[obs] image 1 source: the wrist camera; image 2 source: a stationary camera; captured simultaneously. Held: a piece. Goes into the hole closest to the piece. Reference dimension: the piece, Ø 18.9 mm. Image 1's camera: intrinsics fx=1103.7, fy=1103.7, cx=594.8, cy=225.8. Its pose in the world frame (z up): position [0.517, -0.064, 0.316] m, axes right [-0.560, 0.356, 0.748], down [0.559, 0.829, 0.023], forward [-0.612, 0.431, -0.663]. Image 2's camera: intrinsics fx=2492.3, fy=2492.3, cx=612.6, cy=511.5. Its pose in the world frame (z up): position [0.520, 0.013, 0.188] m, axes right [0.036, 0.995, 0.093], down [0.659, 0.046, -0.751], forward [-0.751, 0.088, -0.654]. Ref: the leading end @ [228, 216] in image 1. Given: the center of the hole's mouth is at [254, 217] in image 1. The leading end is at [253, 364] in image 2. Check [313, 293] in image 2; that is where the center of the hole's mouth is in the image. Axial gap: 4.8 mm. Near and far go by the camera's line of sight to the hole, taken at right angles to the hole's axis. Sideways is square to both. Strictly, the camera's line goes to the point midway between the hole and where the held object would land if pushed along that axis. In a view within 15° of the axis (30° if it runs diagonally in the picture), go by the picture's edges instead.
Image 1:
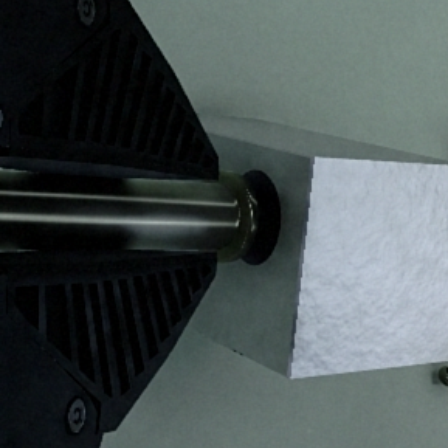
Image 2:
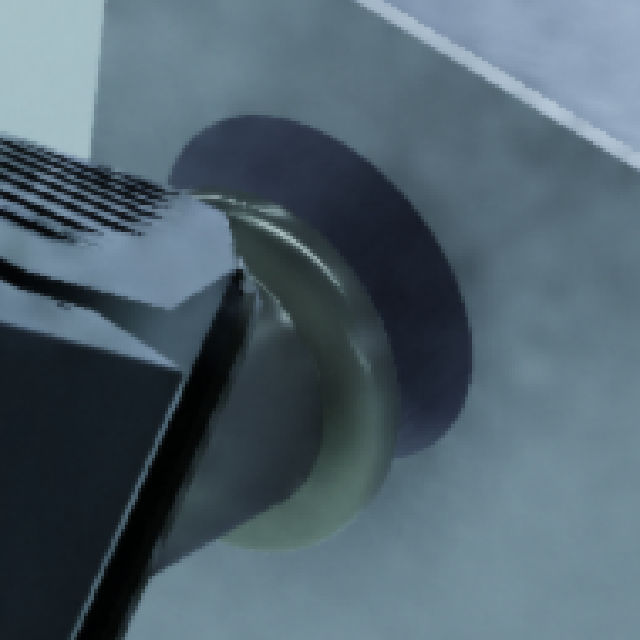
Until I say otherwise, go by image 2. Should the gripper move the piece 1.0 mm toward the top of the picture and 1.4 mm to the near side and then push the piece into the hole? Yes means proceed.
No. Tilt the piece's rear end 7° toward the bottom of the picture and 8° to the far side, pivoting on its leading end. Then make that move, and push it straight in.
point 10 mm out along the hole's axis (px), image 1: [209, 217]
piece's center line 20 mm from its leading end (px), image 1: [144, 214]
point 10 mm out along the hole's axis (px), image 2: [188, 387]
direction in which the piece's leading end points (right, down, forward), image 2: [0.52, -0.36, 0.78]
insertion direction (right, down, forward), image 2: [0.53, -0.52, 0.67]
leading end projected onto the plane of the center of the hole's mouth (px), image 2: [312, 319]
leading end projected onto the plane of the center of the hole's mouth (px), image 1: [249, 217]

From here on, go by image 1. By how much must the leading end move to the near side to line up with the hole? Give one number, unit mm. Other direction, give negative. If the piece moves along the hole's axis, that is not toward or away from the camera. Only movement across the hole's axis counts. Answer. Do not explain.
1.7

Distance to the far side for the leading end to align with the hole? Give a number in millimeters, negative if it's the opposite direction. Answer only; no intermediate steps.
-1.7

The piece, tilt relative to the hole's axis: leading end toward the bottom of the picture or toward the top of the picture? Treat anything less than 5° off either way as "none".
none

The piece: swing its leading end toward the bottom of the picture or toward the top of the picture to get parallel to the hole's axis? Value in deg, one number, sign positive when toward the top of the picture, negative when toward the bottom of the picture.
1
